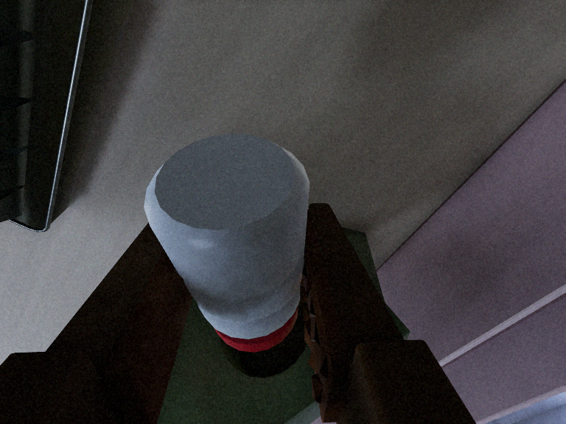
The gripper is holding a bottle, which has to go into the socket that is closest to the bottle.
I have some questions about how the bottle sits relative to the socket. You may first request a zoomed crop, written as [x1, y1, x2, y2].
[50, 90, 350, 390]
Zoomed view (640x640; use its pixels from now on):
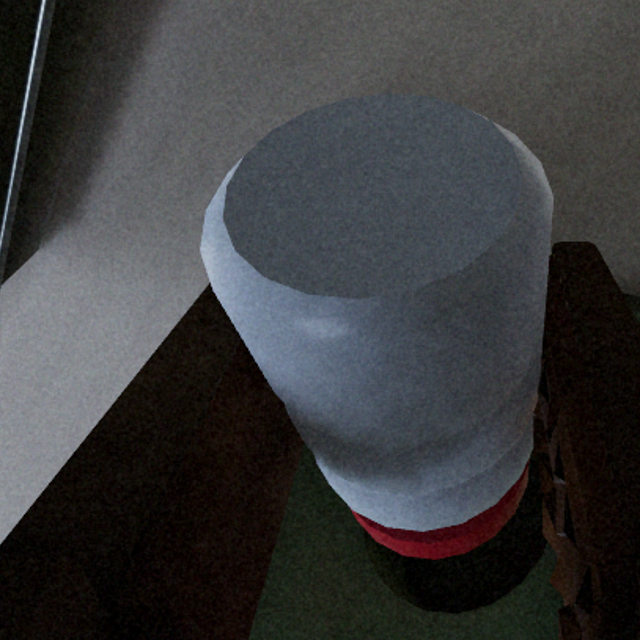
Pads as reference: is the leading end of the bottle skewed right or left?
right
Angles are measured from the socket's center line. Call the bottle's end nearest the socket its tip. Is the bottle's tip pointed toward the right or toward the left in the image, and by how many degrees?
Toward the left, 12°
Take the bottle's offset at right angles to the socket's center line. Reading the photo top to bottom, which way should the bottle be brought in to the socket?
Toward the bottom
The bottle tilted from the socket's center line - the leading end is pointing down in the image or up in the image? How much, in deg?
2° down
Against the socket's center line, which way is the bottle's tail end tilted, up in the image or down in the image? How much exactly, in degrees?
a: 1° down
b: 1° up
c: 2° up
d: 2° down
c
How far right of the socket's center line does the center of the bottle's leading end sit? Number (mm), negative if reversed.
-1
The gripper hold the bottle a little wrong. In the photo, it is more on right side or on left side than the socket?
Left side
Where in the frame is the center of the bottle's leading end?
(438, 464)
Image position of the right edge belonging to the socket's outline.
(556, 493)
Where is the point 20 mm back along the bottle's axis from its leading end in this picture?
(418, 377)
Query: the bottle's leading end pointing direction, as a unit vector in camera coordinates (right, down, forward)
[0.02, 0.64, 0.76]
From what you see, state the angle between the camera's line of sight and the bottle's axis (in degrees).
23
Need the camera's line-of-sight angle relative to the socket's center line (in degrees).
23
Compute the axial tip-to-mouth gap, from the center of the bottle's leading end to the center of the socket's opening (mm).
5
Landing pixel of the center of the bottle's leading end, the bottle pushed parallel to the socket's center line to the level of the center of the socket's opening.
(449, 478)
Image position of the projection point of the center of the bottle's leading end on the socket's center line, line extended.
(445, 486)
